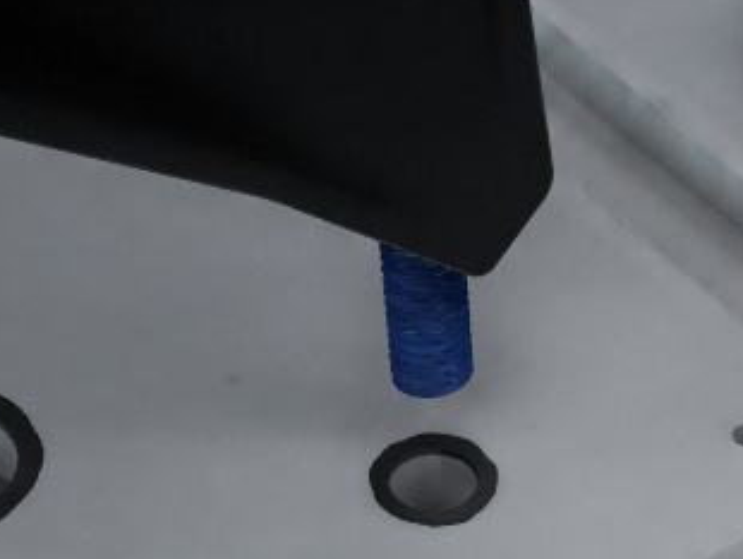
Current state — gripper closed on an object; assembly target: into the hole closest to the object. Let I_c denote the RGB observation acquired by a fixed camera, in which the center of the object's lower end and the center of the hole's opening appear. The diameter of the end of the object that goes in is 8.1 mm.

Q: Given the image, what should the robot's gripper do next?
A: Swing the object's top 3 deg right and 7 deg toward the camera, pivoting on its leading end. Shift the object 0.0045 m toward the camera. Then slide it straight in.

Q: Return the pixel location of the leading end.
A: [432, 374]

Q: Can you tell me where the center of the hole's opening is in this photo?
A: [433, 479]

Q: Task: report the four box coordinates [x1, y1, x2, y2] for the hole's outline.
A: [388, 447, 478, 510]

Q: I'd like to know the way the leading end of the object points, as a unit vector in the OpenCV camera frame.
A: [0.01, 0.81, 0.59]

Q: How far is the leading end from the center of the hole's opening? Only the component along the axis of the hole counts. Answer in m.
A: 0.0099 m

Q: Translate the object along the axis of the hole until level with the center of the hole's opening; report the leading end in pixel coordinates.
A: [433, 446]

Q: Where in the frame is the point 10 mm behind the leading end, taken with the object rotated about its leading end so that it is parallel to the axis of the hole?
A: [431, 297]
